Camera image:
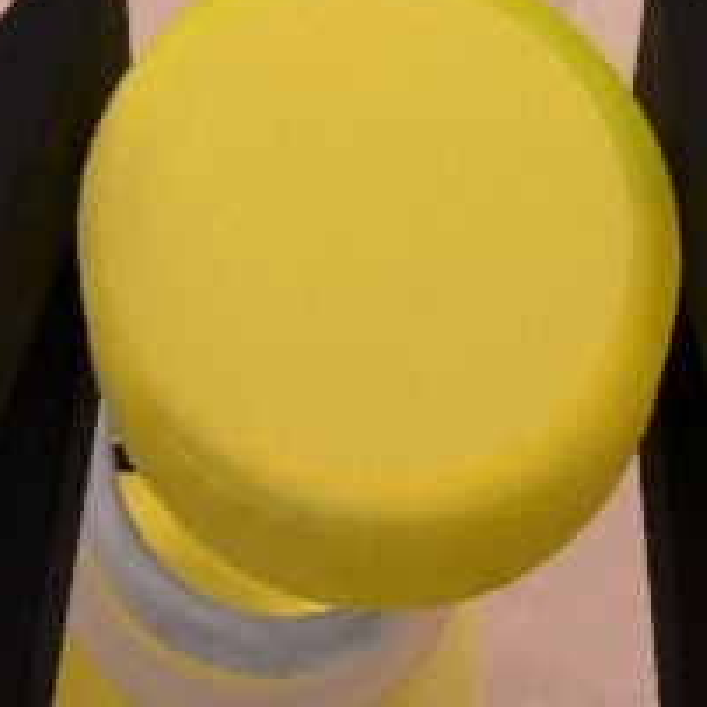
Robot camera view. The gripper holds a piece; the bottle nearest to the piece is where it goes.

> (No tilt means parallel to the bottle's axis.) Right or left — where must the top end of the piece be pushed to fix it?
It must be pushed to the right.

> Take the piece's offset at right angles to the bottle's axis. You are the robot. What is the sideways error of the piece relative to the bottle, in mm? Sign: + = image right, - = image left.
+2.7 mm
